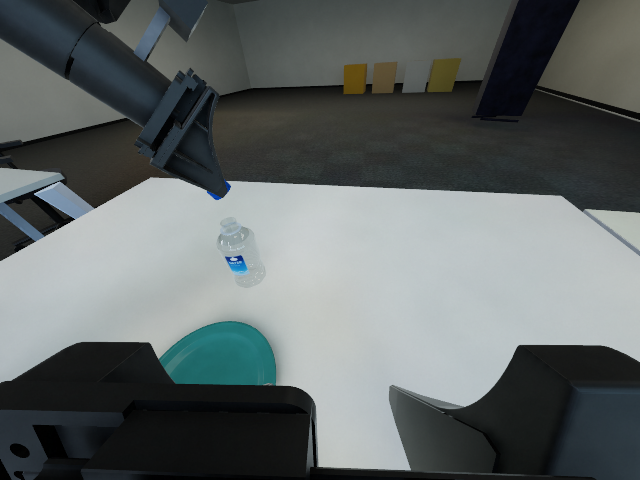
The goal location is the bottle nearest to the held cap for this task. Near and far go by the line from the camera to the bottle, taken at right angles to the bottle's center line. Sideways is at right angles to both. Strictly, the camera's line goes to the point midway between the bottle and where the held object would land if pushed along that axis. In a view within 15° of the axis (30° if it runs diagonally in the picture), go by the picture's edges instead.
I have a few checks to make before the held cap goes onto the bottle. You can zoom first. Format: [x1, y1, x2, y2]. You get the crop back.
[180, 140, 280, 240]
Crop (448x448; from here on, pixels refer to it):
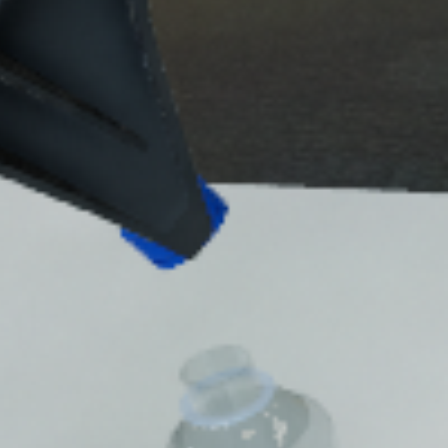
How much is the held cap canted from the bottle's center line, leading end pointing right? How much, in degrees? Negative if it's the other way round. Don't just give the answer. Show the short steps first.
Leading end at (192, 234)
10 mm back along its center line: (167, 212)
If it were straight, that would be at (180, 205)
The difference has a component of 15.2 px left
At about 3.42 px/mm, that's 15.2 / 3.42 = 4.4 mm
Its back end leans asin(4.4 / 10) = 26° that way, so its leading end points right
Answer: +26
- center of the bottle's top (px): (215, 365)
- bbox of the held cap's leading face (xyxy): [156, 200, 228, 270]
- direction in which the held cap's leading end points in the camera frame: [0.46, 0.54, 0.70]
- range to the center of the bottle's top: 34.9 cm
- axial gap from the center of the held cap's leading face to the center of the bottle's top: 42.3 mm
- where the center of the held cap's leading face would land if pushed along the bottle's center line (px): (235, 343)
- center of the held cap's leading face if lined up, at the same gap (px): (168, 255)
